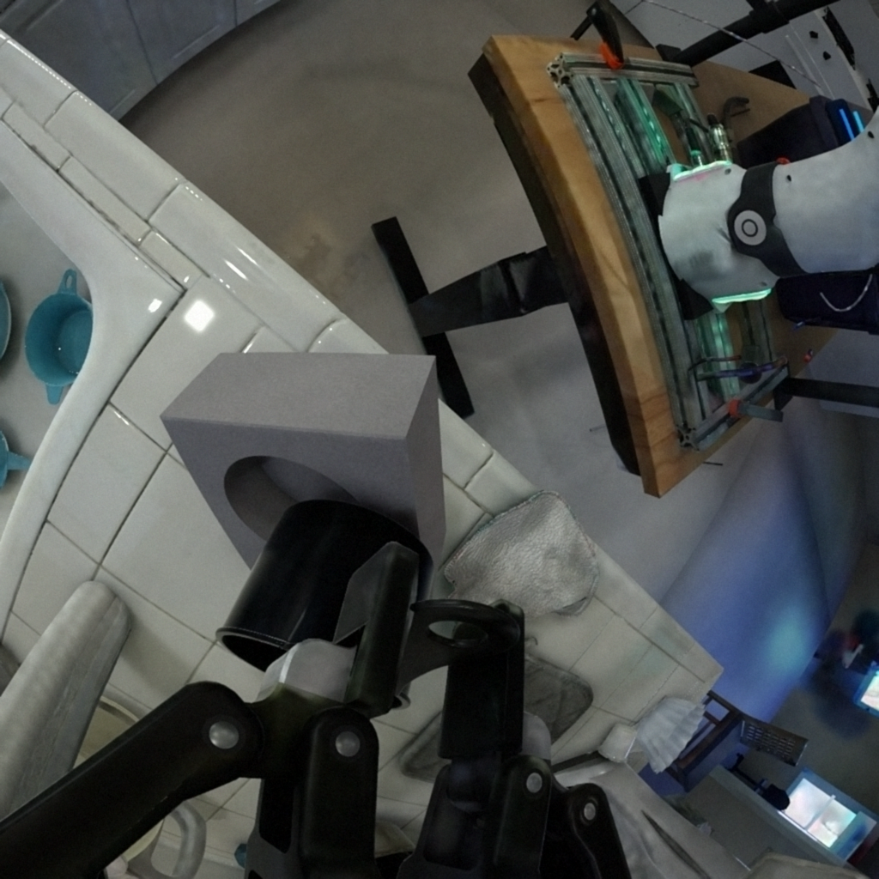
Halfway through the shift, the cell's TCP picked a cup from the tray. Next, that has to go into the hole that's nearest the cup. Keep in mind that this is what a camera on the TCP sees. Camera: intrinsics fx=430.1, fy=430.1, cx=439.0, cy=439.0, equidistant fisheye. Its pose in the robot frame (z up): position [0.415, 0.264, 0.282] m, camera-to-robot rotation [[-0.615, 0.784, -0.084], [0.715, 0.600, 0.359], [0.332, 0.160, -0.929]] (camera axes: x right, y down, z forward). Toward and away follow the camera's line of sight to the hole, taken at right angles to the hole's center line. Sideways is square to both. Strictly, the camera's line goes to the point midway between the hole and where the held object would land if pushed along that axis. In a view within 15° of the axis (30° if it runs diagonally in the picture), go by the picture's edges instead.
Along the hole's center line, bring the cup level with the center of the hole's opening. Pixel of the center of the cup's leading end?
(358, 541)

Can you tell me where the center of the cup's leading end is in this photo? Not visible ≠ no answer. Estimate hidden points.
(356, 547)

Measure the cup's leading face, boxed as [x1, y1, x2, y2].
[283, 496, 434, 586]

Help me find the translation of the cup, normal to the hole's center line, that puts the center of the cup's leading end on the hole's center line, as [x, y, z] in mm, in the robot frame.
[9.3, -26.9, -8.7]

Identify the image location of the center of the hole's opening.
(296, 517)

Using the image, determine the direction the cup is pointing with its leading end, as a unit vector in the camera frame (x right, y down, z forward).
[0.20, -0.67, 0.71]

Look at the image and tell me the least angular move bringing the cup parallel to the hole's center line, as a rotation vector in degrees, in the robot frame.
[0, -2, 0]

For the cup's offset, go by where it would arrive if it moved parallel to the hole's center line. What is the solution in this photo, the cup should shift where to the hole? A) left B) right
A

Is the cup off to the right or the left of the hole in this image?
The right

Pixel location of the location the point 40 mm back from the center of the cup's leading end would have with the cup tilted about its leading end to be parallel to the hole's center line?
(327, 629)

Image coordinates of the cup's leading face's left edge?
(284, 514)

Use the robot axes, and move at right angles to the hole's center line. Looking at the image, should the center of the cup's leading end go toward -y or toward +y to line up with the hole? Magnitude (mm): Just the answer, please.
-y, 27 mm

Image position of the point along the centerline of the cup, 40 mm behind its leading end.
(326, 629)

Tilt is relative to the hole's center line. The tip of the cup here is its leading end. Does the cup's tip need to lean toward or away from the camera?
It needs to lean away from the camera.

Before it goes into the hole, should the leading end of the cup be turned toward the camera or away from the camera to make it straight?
away

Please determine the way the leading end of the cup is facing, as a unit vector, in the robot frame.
[-0.71, -0.01, -0.70]
